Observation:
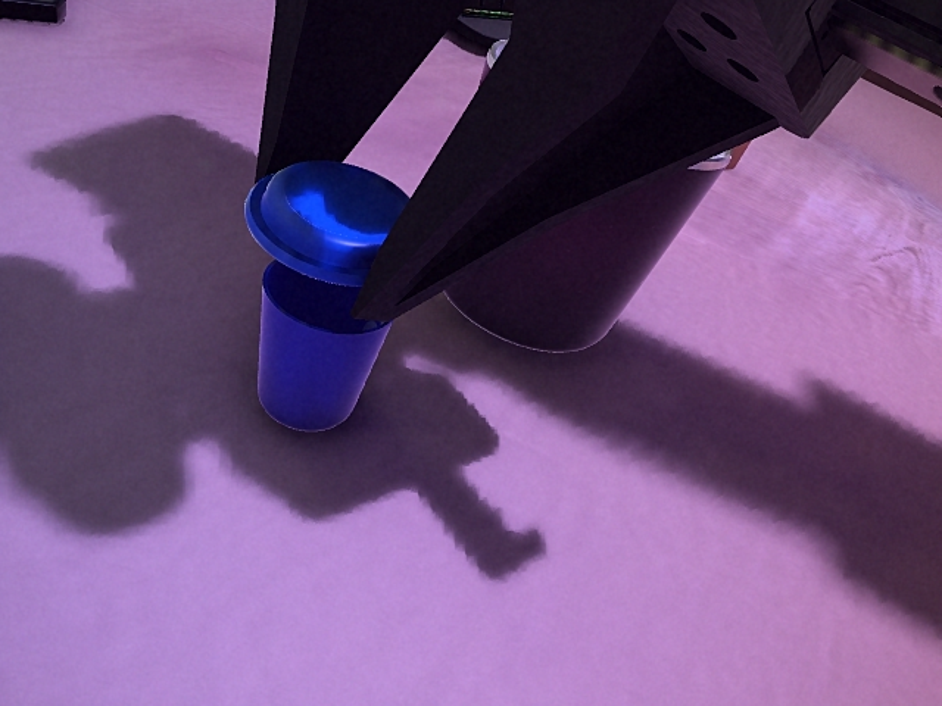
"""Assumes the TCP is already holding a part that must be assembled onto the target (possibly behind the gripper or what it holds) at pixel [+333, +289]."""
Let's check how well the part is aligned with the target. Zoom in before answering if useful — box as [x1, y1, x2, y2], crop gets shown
[220, 90, 530, 400]
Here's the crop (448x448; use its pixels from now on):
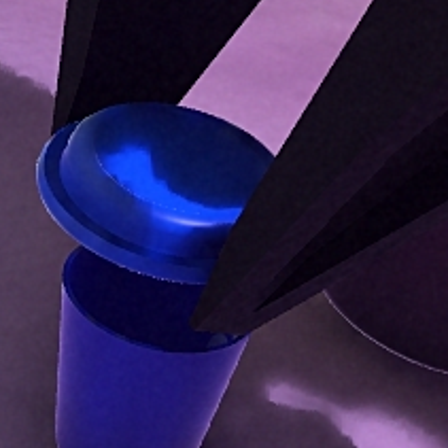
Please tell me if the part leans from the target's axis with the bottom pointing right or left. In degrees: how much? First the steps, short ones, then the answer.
Bottom at (175, 200)
10 mm back along its center line: (189, 141)
If it were straight, that would be at (190, 139)
The difference has a component of 0.8 px left
At about 7.55 px/mm, that's 0.8 / 7.55 = 0.1 mm
Its top leans asin(0.1 / 10) = 1° that way, so its bottom points right
Final answer: right, 1°
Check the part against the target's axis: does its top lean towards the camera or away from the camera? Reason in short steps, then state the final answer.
Bottom at (175, 200)
10 mm back along its center line: (189, 141)
If it were straight, that would be at (190, 139)
The difference has a component of 2.3 px towards the camera
At about 3.38 px/mm, that's 2.3 / 3.38 = 0.7 mm
Its top leans asin(0.7 / 10) = 4° that way, so its bottom points away from the camera
Final answer: towards
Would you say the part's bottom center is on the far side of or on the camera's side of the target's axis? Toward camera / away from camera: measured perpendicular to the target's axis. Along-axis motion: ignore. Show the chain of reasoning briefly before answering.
Bottom at (175, 200), target at (164, 288)
Gap along the axis ≈ 17.8 mm
Pushed straight on, it lands at (152, 298)
Its miss has a component of 12.2 px towards the camera
Scale that way ≈ 3.78 px/mm
Offset = 12.2 / 3.78 = 3.2 mm
Final answer: camera's side
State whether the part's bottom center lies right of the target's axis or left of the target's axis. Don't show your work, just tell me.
left
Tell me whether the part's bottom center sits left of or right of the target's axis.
left
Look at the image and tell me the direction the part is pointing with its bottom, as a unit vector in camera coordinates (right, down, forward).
[-0.31, 0.69, 0.65]
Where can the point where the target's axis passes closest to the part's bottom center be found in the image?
(187, 192)
